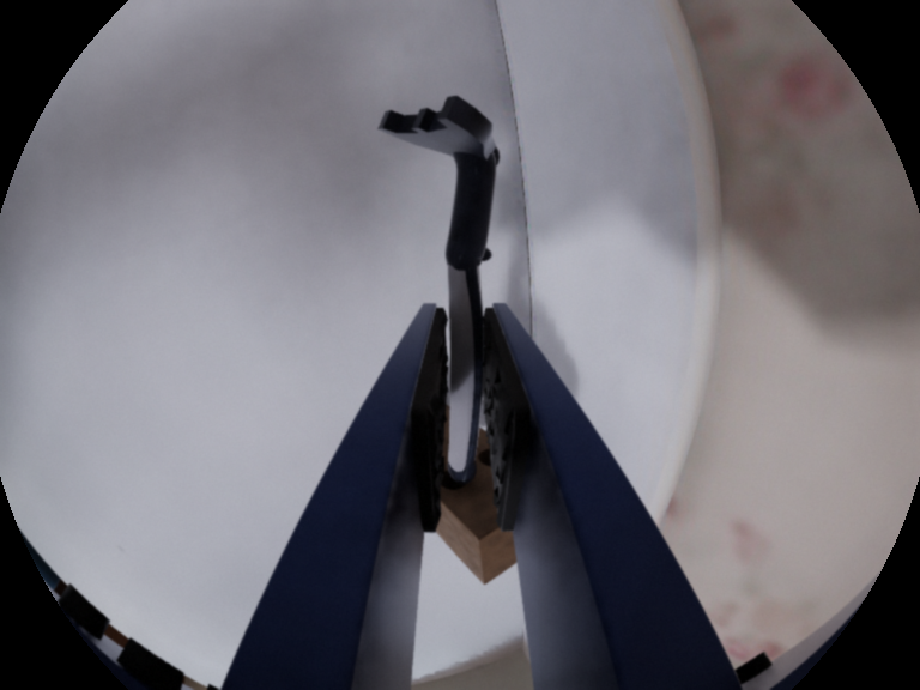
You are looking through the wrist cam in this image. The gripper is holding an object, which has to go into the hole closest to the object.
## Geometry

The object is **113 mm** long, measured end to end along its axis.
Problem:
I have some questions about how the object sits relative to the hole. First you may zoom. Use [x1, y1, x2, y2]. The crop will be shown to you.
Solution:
[380, 410, 510, 540]
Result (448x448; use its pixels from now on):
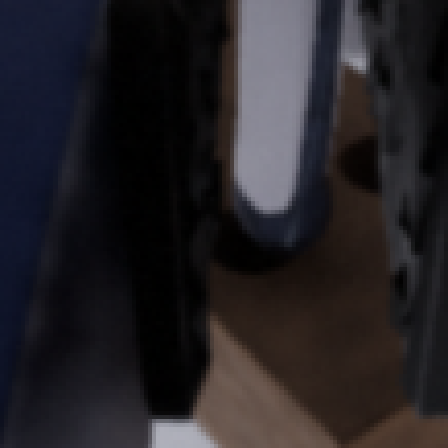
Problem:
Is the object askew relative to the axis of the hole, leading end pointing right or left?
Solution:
Left
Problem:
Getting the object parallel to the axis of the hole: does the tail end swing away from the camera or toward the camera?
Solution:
Away
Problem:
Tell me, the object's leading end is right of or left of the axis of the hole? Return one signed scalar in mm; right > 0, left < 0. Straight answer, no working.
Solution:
3.5
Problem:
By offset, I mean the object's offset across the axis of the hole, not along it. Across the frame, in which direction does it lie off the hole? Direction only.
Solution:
right
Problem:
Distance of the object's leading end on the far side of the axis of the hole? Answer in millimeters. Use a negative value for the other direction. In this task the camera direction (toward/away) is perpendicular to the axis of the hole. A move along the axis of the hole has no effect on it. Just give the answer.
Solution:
-0.8
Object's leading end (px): (282, 226)
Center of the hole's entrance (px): (251, 238)
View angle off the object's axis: 32 degrees
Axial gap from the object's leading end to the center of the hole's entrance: 1.8 mm
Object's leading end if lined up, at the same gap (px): (249, 226)
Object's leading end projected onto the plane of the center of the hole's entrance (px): (283, 238)
